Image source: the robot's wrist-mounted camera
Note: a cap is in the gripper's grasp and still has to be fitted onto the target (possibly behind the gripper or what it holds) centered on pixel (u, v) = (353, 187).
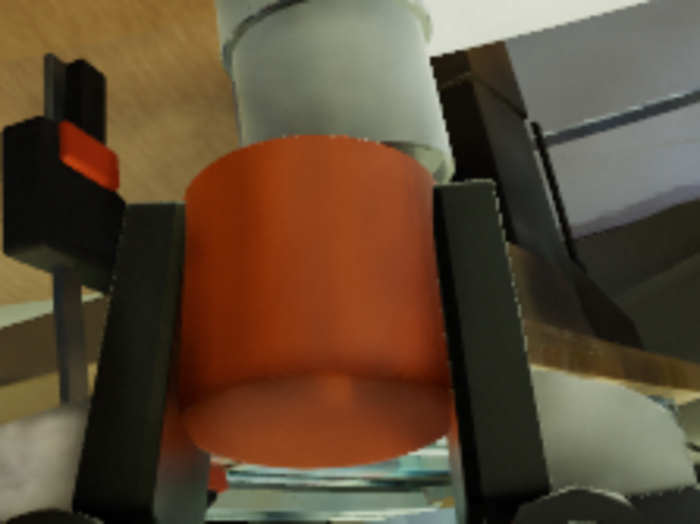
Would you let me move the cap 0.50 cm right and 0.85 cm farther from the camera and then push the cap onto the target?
Not yet. Tilt the cap's rear end 5° right and 12° farther from the camera, pivoting on its leading end. Then make that move, and push it straight on.
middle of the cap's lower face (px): (311, 209)
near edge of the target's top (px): (348, 145)
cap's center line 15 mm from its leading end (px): (317, 334)
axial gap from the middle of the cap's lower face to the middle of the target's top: 0.53 cm
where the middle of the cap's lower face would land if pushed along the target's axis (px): (304, 166)
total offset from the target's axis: 0.99 cm
